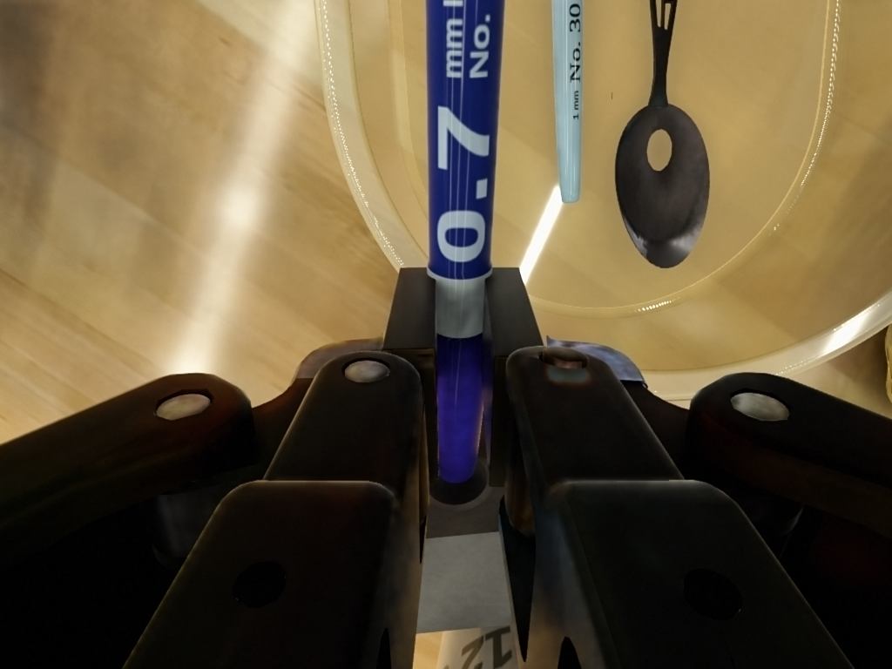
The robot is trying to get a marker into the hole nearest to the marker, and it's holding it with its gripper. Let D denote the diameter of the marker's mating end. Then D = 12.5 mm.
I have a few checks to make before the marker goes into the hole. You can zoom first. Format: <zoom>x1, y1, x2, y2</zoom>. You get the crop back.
<zoom>370, 340, 590, 560</zoom>
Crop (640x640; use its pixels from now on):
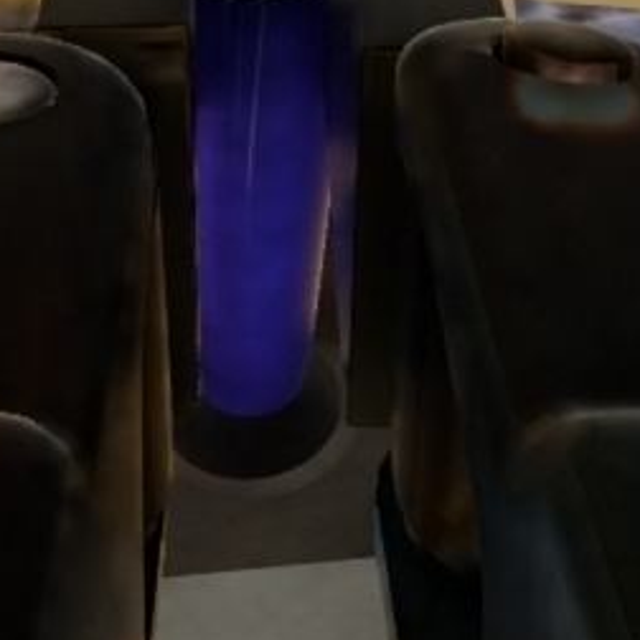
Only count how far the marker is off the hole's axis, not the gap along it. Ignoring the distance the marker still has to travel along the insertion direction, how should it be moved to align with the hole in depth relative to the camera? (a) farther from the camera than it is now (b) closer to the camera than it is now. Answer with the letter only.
b
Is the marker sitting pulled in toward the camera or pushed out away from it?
Pushed out away from the camera, 0.6 mm.
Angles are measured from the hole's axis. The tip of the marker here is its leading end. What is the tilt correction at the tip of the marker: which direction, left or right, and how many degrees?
Right, 3.9°
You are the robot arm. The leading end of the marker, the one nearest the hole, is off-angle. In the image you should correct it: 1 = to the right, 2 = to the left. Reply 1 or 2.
1
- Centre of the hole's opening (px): (249,401)
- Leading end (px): (248,370)
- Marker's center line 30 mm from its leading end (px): (254,100)
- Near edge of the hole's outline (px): (255,479)
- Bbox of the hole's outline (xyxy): [157, 330, 341, 479]
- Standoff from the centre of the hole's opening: 3.2 mm
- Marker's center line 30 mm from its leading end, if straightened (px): (225,100)
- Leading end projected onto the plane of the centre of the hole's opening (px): (250,395)
